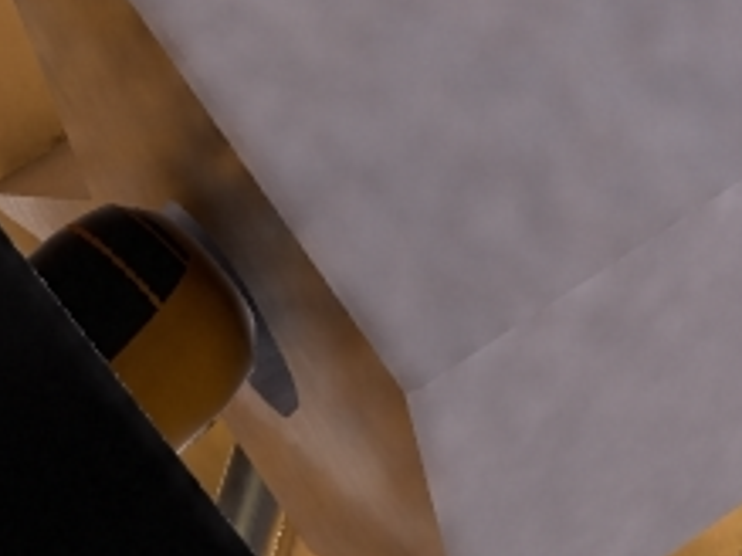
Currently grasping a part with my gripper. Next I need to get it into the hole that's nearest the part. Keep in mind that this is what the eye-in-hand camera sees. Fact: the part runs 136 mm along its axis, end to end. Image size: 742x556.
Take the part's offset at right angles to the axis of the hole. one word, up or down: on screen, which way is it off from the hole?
up
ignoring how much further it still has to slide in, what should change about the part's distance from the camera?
make it farther
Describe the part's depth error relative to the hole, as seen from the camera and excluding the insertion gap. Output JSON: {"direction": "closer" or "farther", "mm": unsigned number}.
{"direction": "closer", "mm": 5.0}
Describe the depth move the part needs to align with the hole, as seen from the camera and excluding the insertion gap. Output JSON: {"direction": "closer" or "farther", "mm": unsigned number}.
{"direction": "farther", "mm": 5.0}
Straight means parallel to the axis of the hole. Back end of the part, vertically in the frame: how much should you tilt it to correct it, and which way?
10°, up
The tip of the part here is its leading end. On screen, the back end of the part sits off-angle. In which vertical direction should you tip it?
Up
